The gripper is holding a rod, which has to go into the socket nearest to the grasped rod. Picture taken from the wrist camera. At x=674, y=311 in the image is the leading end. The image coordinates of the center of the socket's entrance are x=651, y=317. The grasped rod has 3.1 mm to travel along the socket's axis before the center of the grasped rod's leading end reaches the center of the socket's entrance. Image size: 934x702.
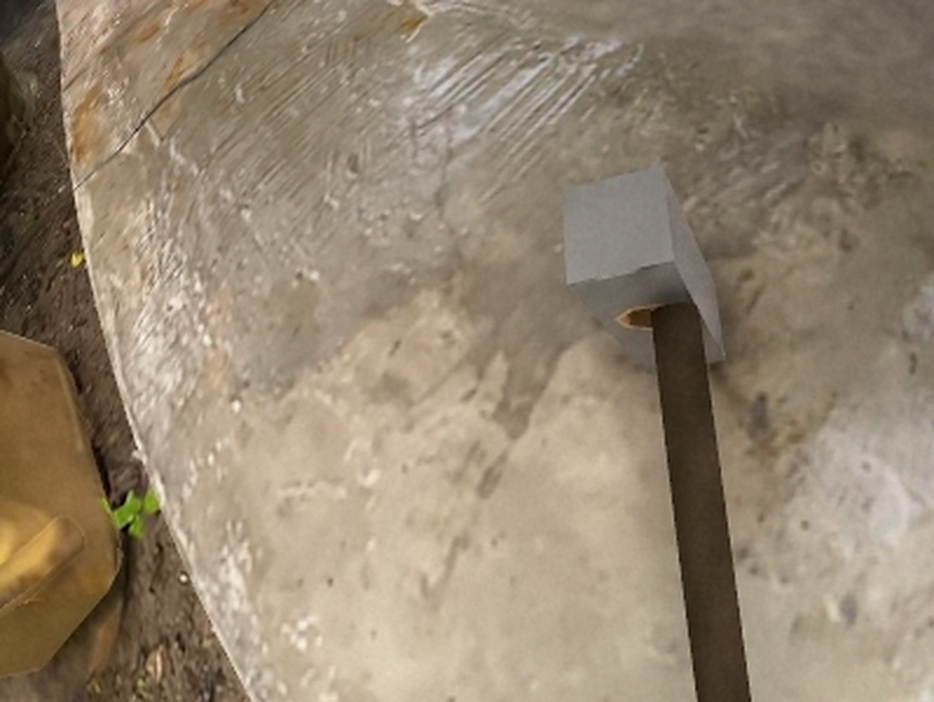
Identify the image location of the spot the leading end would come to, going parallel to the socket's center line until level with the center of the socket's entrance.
x=673, y=299
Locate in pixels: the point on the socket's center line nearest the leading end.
x=652, y=328
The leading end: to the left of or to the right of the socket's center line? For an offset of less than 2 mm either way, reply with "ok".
Right
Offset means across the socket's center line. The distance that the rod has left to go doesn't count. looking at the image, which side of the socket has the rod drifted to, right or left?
right
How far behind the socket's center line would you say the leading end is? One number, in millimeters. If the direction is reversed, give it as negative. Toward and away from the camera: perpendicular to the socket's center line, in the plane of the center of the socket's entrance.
-9
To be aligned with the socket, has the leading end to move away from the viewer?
Yes
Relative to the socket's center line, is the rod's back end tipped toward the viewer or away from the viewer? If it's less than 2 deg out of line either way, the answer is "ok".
ok
